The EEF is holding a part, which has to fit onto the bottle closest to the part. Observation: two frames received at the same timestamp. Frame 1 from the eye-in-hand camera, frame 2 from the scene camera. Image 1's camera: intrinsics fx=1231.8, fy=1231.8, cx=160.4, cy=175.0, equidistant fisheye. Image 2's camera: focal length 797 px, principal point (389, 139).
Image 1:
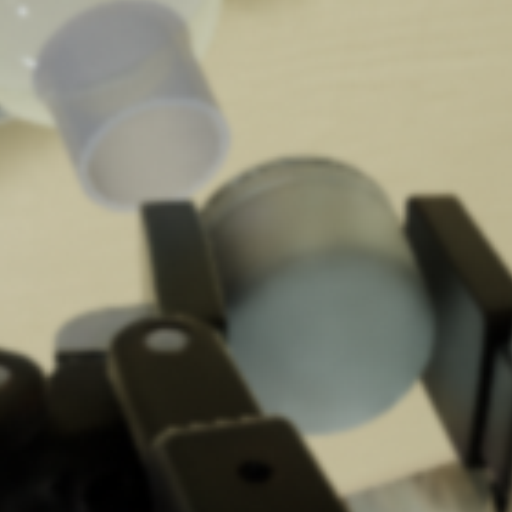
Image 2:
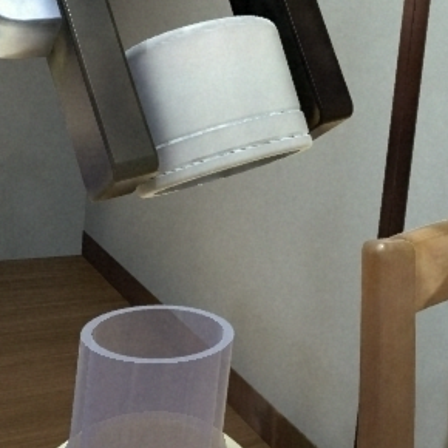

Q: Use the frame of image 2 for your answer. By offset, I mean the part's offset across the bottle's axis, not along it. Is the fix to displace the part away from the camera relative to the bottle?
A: No
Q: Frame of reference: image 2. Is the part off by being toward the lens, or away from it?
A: Away from the lens, 8 mm.
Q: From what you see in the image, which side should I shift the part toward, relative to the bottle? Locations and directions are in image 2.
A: The left
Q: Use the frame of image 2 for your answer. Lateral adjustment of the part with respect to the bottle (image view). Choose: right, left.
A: Left
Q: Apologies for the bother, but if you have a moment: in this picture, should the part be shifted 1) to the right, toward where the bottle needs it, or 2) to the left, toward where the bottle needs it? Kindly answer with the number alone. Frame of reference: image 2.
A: 2
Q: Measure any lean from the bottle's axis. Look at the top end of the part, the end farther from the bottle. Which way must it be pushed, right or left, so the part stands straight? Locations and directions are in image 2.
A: Right
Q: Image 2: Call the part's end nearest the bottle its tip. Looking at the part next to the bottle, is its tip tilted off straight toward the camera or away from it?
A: Its tip is tilted off toward the camera.
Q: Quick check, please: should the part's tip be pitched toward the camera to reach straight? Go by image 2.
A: No
